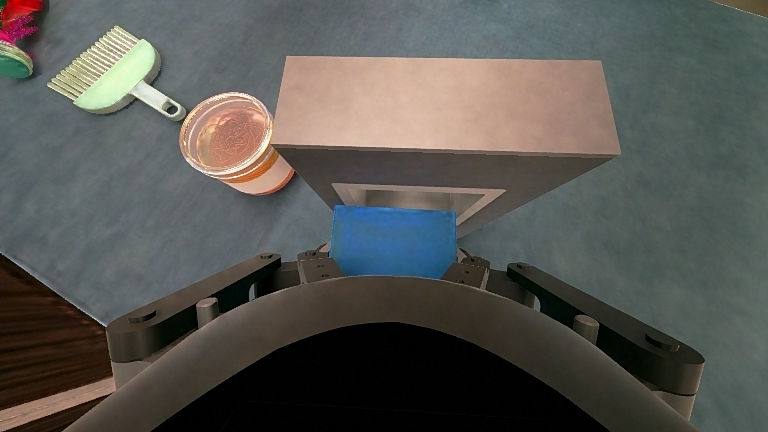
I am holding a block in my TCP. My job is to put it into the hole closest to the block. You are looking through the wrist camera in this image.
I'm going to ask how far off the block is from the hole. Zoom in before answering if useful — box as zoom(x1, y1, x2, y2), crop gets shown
zoom(180, 92, 520, 432)
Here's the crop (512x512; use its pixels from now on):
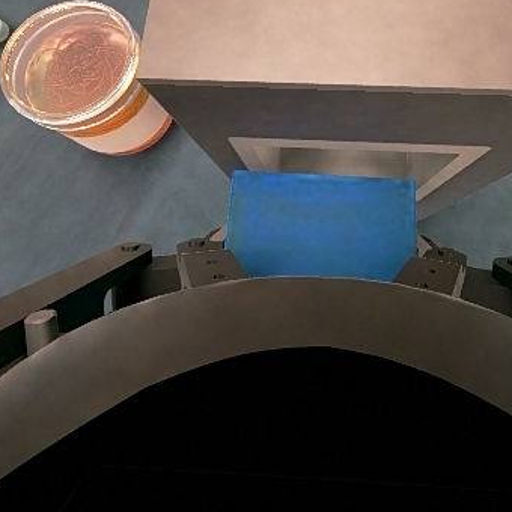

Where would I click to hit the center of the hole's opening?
(347, 177)

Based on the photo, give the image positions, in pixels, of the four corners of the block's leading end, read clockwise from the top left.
(232, 169), (416, 179), (381, 213), (259, 206)

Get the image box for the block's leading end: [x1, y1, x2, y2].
[232, 169, 416, 213]

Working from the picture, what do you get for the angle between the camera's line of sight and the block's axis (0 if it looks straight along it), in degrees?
77 degrees

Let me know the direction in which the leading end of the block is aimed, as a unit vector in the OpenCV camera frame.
[0.06, -0.96, 0.26]

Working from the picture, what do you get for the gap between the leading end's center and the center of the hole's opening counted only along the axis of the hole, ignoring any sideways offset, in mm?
7.2 mm

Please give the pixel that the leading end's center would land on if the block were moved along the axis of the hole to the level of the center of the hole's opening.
(322, 179)

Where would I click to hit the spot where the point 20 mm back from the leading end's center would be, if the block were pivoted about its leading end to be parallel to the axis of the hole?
(319, 243)

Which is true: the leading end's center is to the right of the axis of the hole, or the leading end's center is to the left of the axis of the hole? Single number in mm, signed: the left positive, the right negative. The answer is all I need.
10.4

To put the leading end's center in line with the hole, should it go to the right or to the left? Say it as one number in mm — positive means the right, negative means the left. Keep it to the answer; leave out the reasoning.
10.4

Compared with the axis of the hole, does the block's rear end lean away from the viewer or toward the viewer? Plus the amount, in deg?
Toward, 1 degree

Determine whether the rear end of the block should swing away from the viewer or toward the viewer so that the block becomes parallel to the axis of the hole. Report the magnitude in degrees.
Away, 1 degree

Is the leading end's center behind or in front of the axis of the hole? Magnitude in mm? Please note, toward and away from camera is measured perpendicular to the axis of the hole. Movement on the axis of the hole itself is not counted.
Unclear from this view: probably between 3.0 mm in front and 7.0 mm behind. A closer look or another angle would help.
